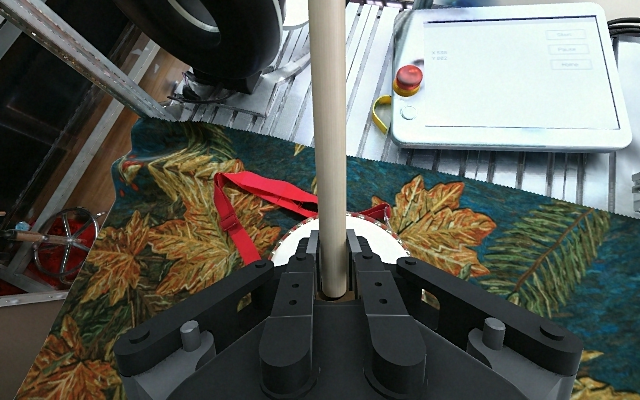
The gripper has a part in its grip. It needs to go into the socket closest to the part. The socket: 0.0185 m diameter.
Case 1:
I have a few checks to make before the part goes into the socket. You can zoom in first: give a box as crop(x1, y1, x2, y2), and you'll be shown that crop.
crop(270, 210, 390, 330)
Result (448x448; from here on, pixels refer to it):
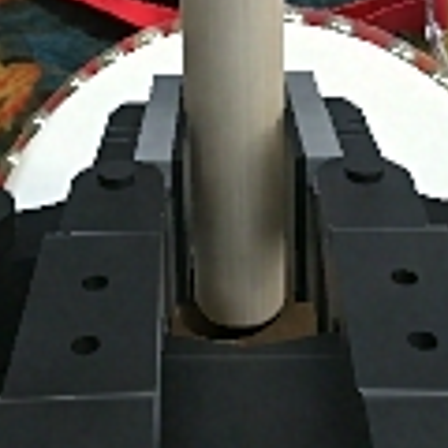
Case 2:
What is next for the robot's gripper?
Swing the part's tail end 6° to the left, pivoting on its leading end. Shift the part 1.7 mm to the left and 2.5 mm away from the viewer. Then guide it straight in.
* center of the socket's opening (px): (230, 302)
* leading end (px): (239, 300)
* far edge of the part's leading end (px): (235, 271)
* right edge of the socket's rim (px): (283, 294)
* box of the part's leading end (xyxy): [195, 271, 284, 332]
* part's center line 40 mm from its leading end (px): (234, 86)
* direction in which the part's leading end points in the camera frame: [0.04, 0.95, 0.32]
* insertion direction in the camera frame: [0.14, 0.94, 0.30]
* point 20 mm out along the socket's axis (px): (215, 202)
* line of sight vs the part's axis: 51°
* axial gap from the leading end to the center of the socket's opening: 2.0 mm
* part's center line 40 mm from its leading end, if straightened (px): (209, 87)
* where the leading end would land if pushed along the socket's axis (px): (241, 310)
